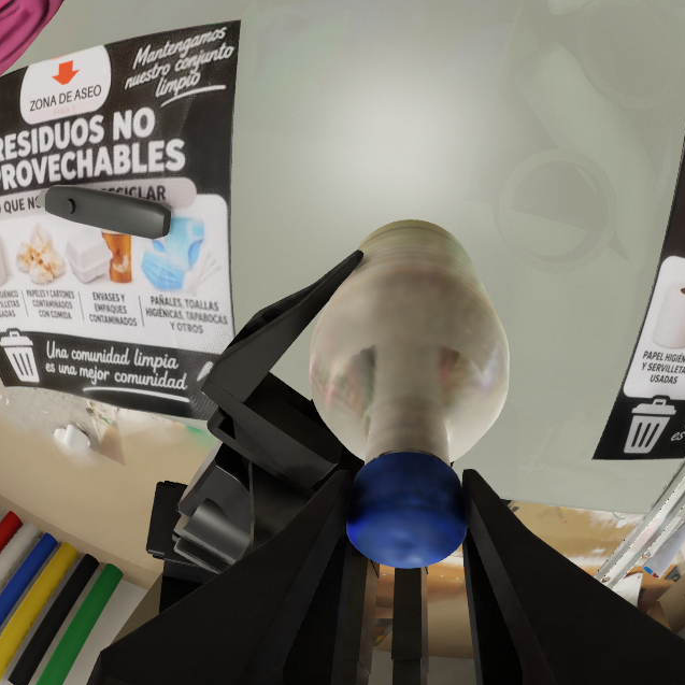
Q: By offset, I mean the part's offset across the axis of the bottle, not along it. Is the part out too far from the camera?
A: No
